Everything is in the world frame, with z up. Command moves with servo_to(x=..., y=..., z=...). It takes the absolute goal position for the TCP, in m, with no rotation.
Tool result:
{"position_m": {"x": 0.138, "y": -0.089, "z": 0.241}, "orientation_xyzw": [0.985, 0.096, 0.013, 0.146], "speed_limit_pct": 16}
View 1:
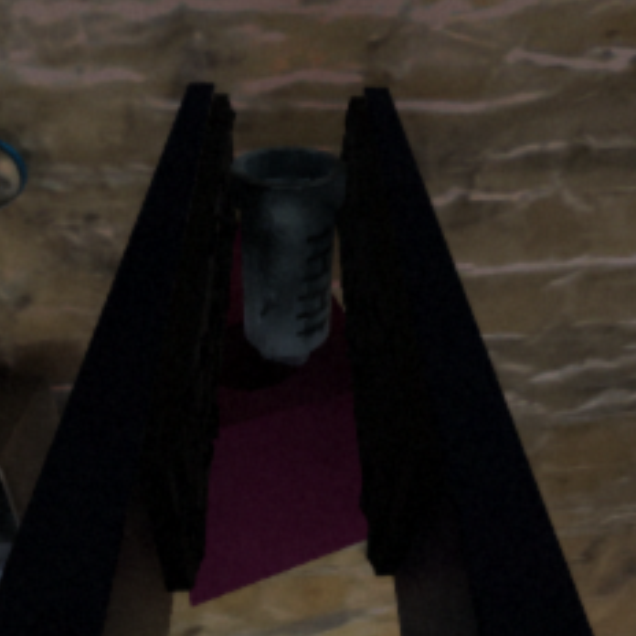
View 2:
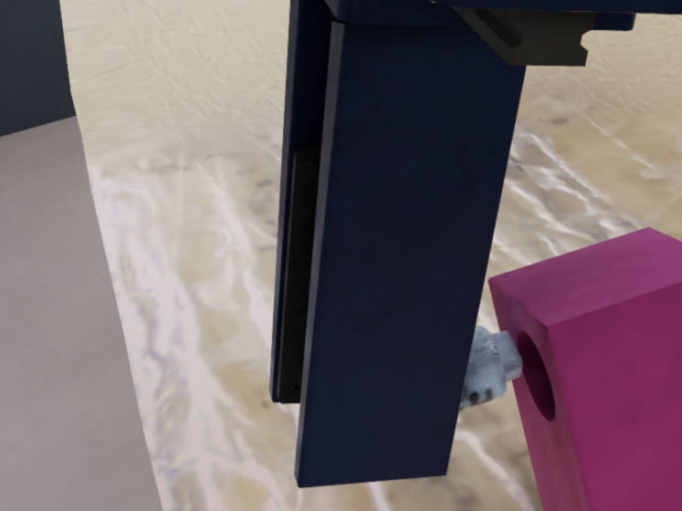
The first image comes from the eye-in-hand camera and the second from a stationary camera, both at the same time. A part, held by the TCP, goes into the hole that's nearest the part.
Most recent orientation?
[0.985, 0.096, 0.013, 0.146]
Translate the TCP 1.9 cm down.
servo_to(x=0.138, y=-0.089, z=0.222)
